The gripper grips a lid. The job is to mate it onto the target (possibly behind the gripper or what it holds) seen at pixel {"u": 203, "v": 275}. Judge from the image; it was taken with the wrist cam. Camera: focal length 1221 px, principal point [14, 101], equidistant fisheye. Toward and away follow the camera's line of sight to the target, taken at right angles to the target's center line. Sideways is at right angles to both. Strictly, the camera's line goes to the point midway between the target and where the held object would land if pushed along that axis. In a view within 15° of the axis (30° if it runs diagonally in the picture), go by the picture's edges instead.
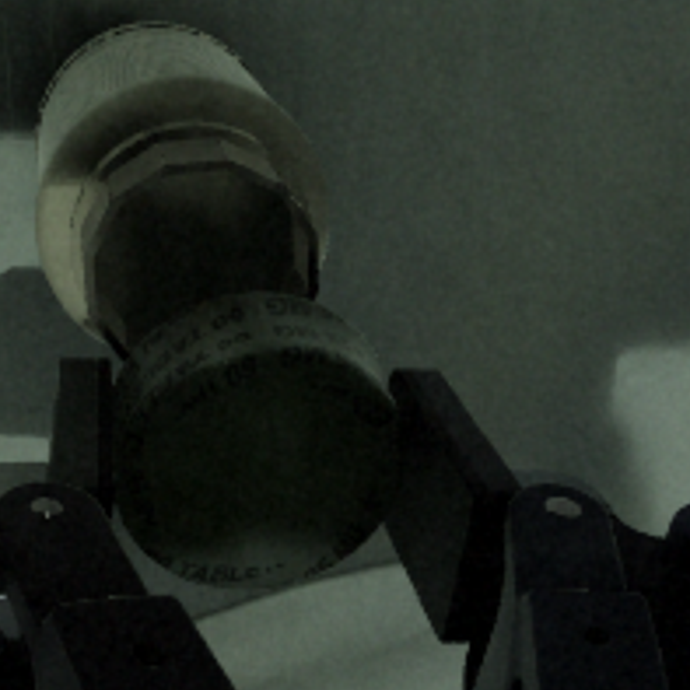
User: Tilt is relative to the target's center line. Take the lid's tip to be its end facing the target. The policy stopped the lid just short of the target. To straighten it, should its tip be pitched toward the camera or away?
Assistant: Its tip should be pitched away from the camera.
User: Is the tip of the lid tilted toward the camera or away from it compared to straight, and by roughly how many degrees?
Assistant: Toward the camera, 4.4°
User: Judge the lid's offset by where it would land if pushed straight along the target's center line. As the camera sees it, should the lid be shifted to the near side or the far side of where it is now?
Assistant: the near side
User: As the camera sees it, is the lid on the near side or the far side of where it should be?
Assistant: the far side
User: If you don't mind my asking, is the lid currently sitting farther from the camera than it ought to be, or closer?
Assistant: farther
